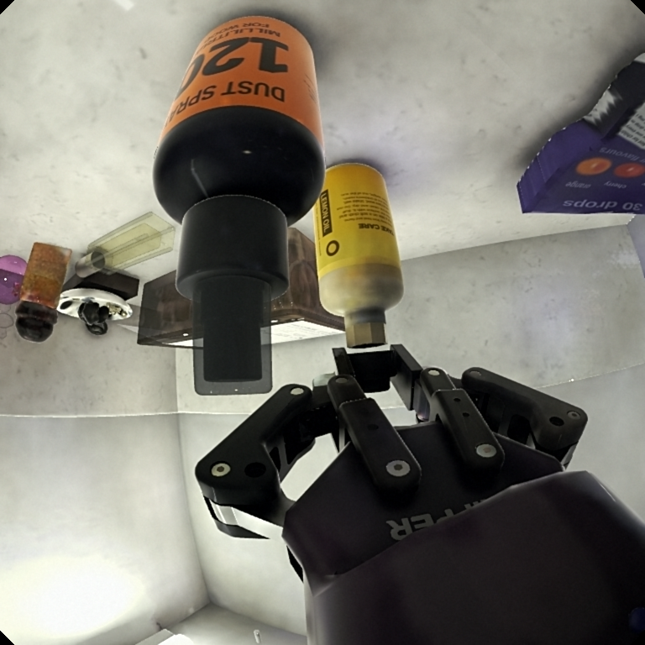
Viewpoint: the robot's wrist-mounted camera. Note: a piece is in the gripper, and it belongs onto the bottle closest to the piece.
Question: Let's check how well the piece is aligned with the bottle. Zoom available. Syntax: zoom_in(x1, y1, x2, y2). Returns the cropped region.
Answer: zoom_in(300, 300, 400, 400)
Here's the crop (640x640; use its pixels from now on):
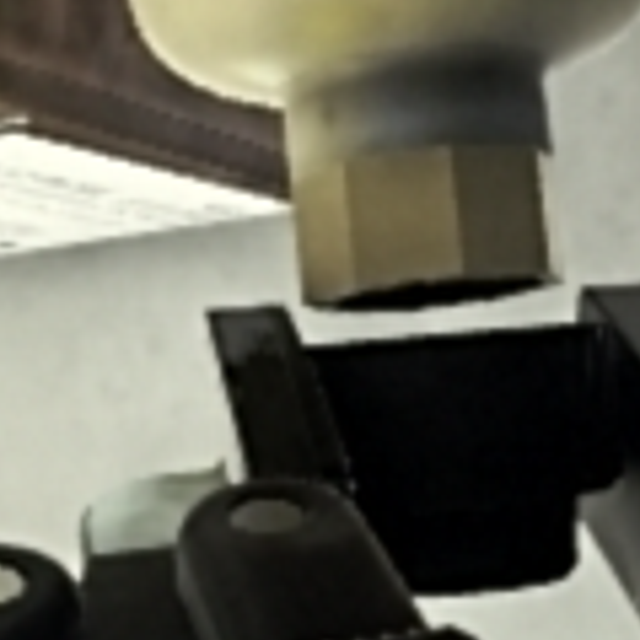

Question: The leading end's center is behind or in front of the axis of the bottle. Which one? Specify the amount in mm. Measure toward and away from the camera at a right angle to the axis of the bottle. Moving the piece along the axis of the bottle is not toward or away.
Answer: Hard to tell from this view: probably between 5.0 mm in front and 10.0 mm behind. A closer look or another angle would help.

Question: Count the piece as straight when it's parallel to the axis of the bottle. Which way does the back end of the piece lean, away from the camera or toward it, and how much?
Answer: Away from the camera, 5 degrees.
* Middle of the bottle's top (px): (434, 294)
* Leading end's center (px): (447, 334)
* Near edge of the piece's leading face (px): (446, 331)
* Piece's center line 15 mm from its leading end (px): (460, 516)
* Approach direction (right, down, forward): [-0.08, -0.97, 0.21]
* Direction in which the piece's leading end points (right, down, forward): [-0.07, -0.99, 0.12]
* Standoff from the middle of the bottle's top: 3.3 mm
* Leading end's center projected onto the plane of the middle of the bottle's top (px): (443, 294)
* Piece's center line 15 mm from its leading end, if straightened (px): (464, 516)
